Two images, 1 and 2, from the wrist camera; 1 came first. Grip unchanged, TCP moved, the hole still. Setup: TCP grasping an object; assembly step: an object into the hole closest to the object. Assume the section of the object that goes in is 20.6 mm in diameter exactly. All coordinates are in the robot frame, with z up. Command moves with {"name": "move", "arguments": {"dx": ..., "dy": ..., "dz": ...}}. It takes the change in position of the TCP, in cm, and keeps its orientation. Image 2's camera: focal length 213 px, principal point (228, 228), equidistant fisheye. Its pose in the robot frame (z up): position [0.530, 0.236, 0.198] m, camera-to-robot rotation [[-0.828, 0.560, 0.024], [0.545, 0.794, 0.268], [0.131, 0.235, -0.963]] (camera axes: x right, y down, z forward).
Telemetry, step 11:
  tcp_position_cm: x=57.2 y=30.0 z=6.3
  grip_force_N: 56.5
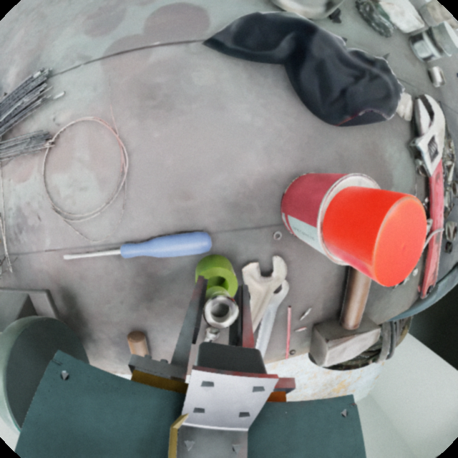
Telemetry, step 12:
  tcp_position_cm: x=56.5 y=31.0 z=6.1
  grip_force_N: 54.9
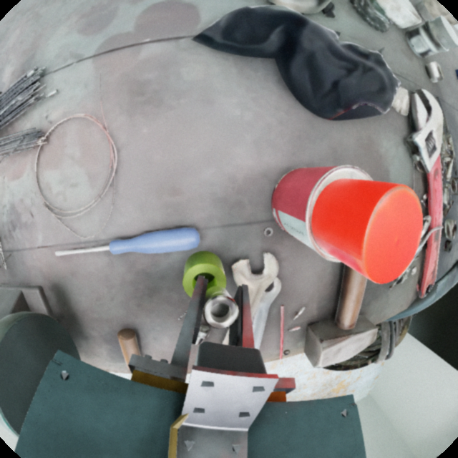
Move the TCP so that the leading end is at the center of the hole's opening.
{"name": "move", "arguments": {"dx": 0.6, "dy": -0.8, "dz": -2.0}}
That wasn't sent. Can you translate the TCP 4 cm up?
{"name": "move", "arguments": {"dx": 0.0, "dy": 0.0, "dz": 4.0}}
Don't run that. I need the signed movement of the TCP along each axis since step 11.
x=-0.7 y=1.0 z=-0.2
